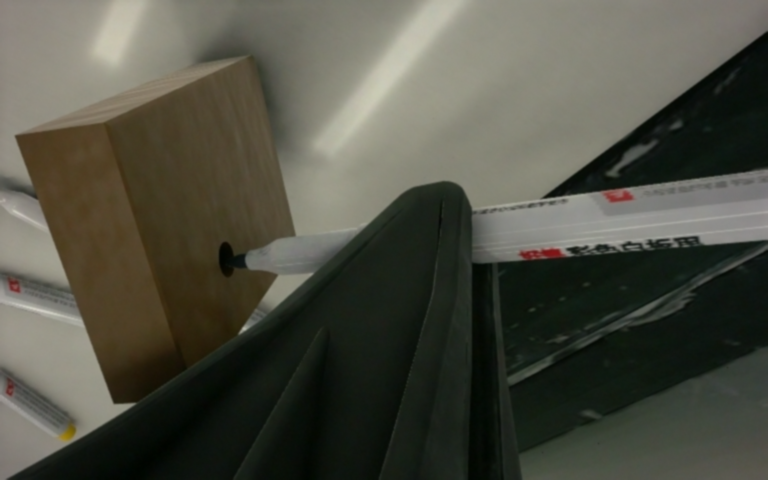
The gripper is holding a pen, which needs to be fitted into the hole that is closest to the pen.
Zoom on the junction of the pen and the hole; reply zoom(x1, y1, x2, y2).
zoom(170, 140, 380, 350)
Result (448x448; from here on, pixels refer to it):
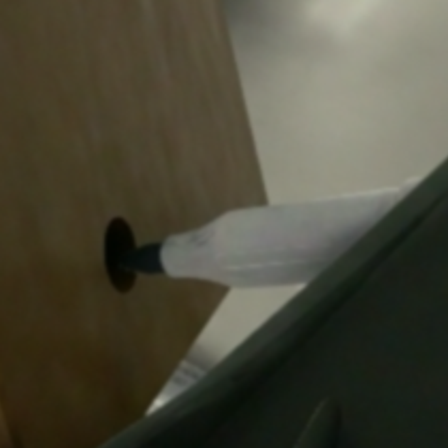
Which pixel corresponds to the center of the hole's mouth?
[121, 255]
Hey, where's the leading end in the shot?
[120, 262]
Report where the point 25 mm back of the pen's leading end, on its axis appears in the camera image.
[321, 240]
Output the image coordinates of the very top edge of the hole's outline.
[117, 216]
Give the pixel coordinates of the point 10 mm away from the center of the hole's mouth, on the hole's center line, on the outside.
[208, 246]
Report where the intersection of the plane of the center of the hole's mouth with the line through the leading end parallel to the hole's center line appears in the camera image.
[110, 263]
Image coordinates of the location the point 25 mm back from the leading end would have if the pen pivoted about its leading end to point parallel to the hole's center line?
[347, 240]
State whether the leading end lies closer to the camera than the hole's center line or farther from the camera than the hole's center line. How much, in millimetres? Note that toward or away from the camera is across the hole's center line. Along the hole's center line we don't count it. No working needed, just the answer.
Closer, 2.7 mm
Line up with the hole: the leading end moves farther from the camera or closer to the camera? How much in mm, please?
Farther, 2.7 mm
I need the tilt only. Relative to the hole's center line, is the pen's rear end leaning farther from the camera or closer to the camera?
Closer
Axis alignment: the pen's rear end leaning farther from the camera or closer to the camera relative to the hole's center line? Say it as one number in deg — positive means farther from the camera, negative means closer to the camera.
-14
